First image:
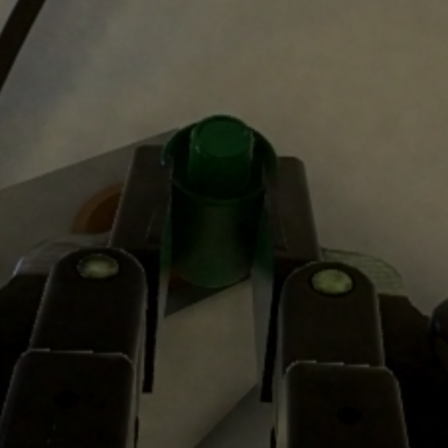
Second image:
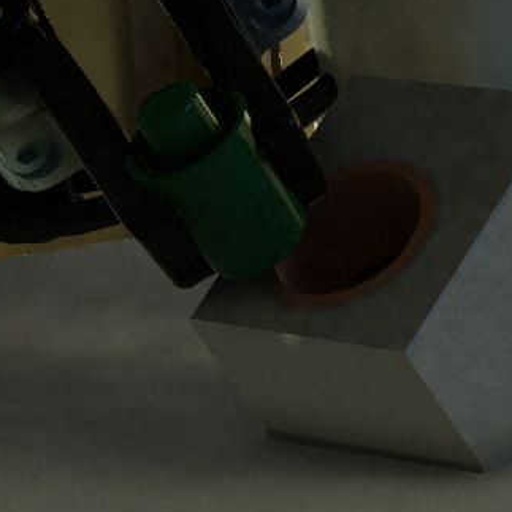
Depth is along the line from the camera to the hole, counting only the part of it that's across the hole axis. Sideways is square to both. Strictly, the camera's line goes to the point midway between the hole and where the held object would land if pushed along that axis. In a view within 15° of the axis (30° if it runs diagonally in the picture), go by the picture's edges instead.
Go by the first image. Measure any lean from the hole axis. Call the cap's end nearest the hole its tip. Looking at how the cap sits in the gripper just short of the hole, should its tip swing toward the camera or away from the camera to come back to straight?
Its tip should swing 4.3° toward the camera.

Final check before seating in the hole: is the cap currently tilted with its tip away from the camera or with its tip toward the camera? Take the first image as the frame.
It is tilted with its tip 4.3° away from the camera.

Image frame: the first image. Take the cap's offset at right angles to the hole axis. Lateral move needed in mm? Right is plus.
-10.9 mm

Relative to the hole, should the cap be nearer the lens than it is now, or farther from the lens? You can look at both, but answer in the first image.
Farther
